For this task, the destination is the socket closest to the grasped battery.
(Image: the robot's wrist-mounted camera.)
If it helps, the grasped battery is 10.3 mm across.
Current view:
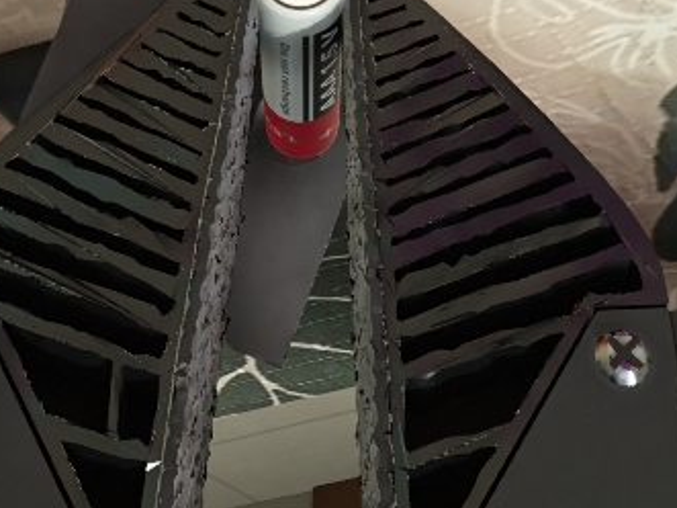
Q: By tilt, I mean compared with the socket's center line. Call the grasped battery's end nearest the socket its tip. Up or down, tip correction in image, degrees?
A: Up 25°

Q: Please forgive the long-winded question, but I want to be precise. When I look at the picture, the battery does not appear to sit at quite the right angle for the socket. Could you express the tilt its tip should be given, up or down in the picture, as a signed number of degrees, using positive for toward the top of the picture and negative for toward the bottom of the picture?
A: +25°

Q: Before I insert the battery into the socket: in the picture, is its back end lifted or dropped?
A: Lifted

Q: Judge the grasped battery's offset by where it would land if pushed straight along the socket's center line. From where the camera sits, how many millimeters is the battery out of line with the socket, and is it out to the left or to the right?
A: 2 mm, to the right

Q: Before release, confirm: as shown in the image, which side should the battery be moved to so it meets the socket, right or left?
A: Left
